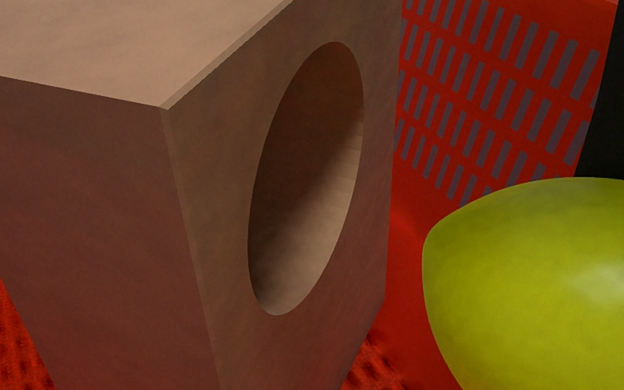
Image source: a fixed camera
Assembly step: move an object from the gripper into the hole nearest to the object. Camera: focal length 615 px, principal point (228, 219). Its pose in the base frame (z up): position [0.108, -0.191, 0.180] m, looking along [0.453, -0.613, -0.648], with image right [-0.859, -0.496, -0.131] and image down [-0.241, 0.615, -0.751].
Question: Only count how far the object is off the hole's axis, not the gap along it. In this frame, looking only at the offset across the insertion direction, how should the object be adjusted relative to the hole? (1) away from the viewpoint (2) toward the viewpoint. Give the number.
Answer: 2
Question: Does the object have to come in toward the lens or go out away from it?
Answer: in
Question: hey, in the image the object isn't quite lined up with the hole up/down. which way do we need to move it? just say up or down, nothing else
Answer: up
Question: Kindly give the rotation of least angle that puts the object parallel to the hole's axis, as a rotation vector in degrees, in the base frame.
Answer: [0, 17, 3]
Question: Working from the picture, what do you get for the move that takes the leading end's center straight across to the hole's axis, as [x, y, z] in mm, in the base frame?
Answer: [0.0, -1.6, 4.7]
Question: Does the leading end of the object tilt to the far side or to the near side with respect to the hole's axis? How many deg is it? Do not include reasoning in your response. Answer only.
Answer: 10 degrees to the near side
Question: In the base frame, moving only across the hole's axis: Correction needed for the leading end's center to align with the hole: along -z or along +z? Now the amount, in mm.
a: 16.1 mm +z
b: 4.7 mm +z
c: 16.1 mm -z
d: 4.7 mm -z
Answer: b
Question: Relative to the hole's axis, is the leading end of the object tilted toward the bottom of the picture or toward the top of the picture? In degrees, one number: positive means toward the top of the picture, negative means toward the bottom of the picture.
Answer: +15
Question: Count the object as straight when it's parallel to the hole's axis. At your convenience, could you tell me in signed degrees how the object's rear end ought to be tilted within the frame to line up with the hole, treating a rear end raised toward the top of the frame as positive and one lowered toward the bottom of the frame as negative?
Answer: +15°
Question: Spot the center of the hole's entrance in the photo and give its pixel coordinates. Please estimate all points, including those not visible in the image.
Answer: (314, 183)
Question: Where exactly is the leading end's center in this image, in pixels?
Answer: (427, 234)
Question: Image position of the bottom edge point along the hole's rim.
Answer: (281, 314)
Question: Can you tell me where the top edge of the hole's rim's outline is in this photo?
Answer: (348, 47)
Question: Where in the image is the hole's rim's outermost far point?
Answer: (352, 194)
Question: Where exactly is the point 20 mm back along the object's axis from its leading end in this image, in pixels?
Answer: (526, 286)
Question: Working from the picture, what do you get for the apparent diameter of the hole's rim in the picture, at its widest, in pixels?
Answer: 280
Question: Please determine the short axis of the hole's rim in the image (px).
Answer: 98
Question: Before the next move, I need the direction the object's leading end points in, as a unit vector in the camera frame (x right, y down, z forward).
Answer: [-0.83, -0.48, 0.27]
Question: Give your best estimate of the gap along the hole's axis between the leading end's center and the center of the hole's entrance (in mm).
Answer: 24.7
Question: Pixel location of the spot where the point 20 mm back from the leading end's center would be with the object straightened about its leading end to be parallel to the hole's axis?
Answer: (538, 261)
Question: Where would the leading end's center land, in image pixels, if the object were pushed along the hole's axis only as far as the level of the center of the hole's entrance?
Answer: (312, 205)
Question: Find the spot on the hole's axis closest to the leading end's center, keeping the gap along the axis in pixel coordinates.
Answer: (432, 210)
